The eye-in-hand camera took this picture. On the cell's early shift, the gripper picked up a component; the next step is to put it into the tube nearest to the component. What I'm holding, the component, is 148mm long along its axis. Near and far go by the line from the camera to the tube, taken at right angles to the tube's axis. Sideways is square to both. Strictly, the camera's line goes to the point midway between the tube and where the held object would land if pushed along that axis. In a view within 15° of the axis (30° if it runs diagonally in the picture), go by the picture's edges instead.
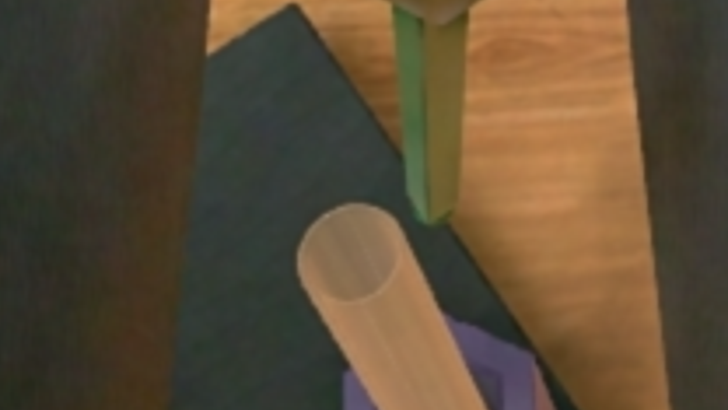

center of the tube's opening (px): [351, 255]
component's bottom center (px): [433, 206]
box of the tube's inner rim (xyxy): [305, 211, 397, 299]
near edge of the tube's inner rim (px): [369, 294]
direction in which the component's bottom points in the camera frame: [-0.02, 0.35, 0.94]
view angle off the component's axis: 9°
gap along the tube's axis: 20.2 mm
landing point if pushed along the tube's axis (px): [467, 282]
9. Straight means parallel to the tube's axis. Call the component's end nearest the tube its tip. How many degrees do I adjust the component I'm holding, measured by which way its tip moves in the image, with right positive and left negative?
3°
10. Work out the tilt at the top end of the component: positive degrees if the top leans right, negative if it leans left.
+3°
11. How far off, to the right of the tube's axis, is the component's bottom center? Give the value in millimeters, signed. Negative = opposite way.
10.2
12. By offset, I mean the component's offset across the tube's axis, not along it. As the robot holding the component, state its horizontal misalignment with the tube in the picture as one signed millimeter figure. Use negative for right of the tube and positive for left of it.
-10.2 mm
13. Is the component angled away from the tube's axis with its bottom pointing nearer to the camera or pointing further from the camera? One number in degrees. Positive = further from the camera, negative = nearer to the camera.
19
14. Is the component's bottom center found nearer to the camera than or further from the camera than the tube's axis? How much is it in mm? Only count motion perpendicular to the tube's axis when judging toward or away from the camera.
9.5 mm nearer
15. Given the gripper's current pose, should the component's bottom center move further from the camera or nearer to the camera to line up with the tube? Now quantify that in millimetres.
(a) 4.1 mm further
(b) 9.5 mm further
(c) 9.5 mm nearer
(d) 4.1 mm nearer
b
